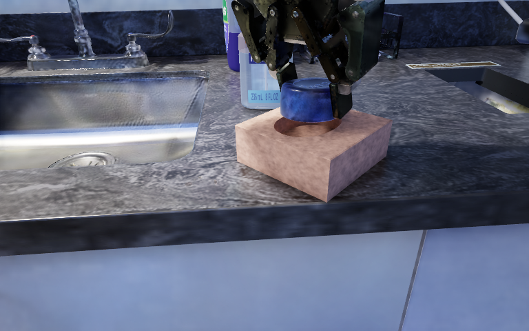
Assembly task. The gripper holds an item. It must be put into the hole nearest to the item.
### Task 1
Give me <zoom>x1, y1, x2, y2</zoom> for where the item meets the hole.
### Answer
<zoom>240, 50, 380, 190</zoom>
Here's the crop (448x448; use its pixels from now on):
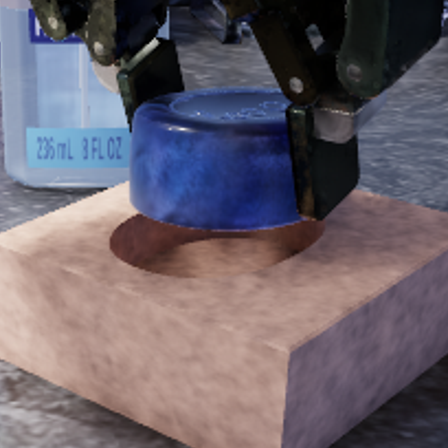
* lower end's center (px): (234, 201)
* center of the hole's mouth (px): (219, 230)
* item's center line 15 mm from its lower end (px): (239, 152)
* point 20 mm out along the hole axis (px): (222, 168)
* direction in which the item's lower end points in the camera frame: [-0.04, 0.91, 0.41]
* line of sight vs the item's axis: 75°
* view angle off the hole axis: 68°
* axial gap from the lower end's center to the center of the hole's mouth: 10.9 mm
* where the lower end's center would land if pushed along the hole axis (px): (232, 234)
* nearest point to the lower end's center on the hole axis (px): (220, 196)

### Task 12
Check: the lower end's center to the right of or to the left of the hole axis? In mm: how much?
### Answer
4.3 mm right

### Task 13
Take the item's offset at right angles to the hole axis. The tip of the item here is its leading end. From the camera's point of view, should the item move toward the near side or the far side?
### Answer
Toward the far side.

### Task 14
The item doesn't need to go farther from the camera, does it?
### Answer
Yes, it does.

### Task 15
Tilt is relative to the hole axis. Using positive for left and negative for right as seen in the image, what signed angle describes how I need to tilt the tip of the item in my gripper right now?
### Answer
-3°

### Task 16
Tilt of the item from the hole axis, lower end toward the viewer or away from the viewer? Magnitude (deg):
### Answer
6° toward
